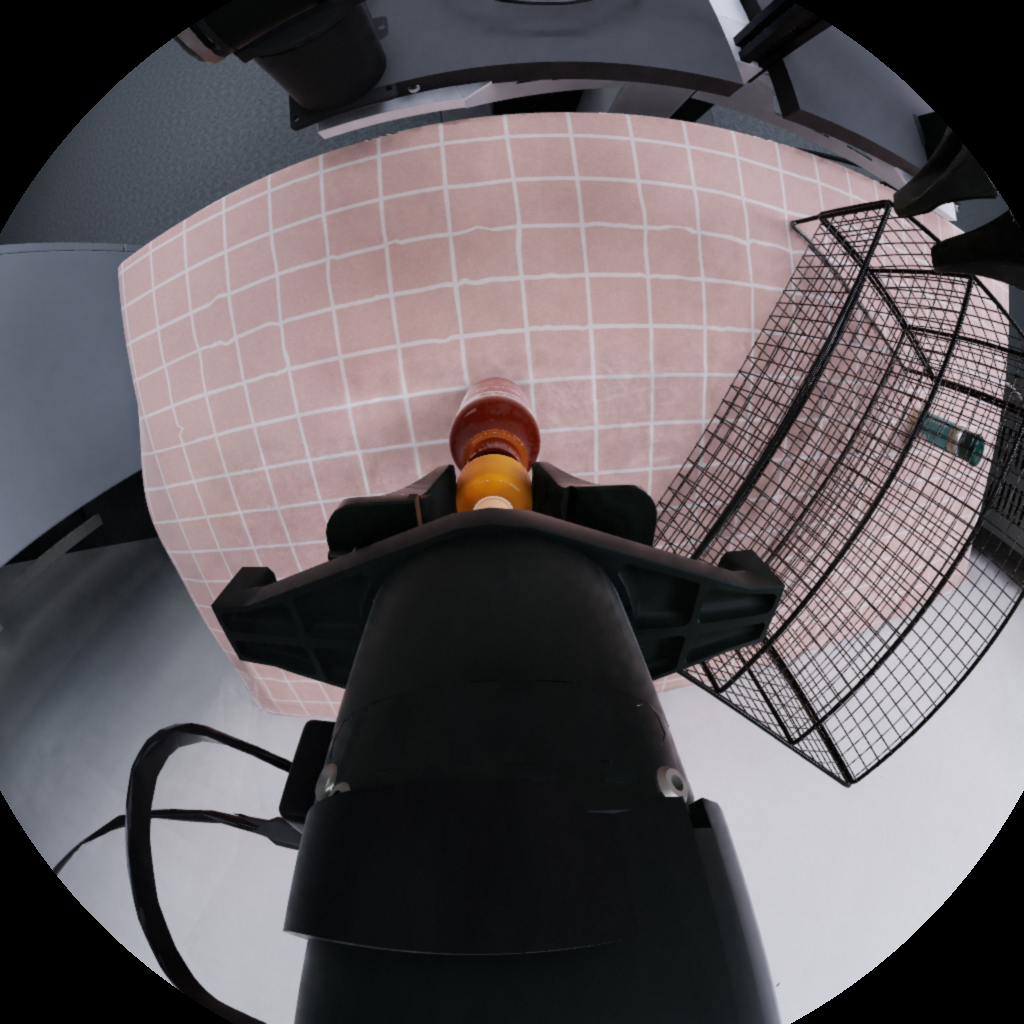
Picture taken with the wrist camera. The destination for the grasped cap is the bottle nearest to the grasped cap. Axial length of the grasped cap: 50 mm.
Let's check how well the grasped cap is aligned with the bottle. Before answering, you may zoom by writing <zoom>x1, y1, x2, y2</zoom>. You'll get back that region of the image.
<zoom>420, 400, 570, 550</zoom>
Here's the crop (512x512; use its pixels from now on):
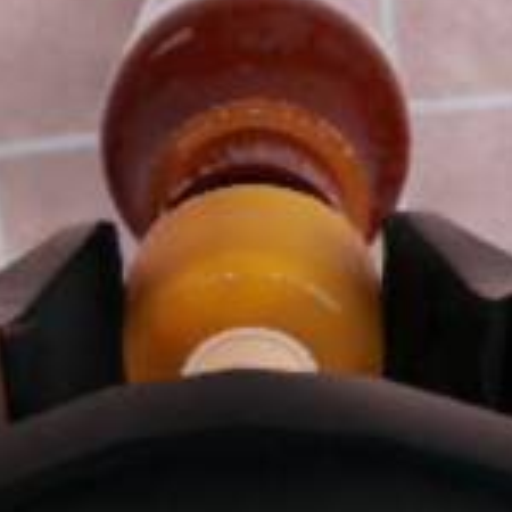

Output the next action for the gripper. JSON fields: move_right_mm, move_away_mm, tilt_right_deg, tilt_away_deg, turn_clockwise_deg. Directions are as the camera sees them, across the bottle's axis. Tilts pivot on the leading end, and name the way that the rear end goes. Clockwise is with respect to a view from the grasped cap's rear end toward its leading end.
{"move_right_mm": -0.3, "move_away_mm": -4.5, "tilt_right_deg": -1, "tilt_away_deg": -3, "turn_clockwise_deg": 0}

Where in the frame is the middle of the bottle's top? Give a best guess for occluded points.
(251, 257)

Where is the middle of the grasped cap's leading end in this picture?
(252, 304)

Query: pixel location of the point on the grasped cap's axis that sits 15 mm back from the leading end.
(253, 361)

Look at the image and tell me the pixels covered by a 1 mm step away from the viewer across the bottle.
7.4

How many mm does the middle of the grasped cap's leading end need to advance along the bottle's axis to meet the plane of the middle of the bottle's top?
4.5 mm

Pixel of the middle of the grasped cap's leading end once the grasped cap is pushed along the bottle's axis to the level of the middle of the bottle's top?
(253, 290)

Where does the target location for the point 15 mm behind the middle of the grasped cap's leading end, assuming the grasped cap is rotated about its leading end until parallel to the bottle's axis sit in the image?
(251, 354)
